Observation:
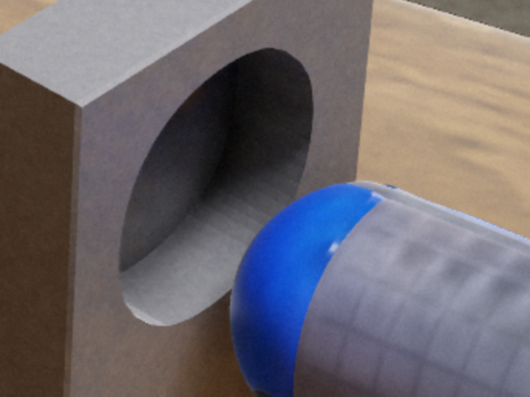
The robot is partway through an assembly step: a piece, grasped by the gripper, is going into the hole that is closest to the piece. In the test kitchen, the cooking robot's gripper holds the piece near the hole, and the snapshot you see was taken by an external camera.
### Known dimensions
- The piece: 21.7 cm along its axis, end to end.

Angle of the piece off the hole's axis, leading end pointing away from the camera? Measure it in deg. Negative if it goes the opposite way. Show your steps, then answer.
If it were straight, the piece would be seen about 62° from end-on
It's seen about 64° from end-on
Its rear end leans 64 - 62 = 2° further from the camera, so its leading end points nearer to the camera
So: -2
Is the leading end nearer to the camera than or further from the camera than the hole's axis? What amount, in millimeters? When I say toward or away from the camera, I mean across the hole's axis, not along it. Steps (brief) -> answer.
Leading end at (256, 270), hole at (218, 188)
Gap along the axis ≈ 2.1 mm
Pushed straight in, it lands at (243, 263)
Its miss has a component of 58.1 px further from the camera
Scale that way ≈ 3.78 px/mm
Offset = 58.1 / 3.78 = 15.4 mm
So: Further, 15.4 mm
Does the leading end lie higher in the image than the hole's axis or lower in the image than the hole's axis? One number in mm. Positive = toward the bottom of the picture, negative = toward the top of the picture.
6.8
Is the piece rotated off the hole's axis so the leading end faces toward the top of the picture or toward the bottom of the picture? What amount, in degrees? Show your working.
Leading end at (256, 270)
30 mm back along its center line: (456, 354)
If it were straight, that would be at (443, 374)
The difference has a component of 23.5 px toward the top of the picture
At about 8.08 px/mm, that's 23.5 / 8.08 = 2.9 mm
Its rear end leans asin(2.9 / 30) = 6° that way, so its leading end points toward the bottom of the picture
So: Down, 6 degrees
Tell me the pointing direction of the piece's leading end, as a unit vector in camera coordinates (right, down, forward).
[-0.84, -0.31, 0.44]
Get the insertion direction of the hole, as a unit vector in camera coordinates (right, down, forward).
[-0.79, -0.39, 0.48]
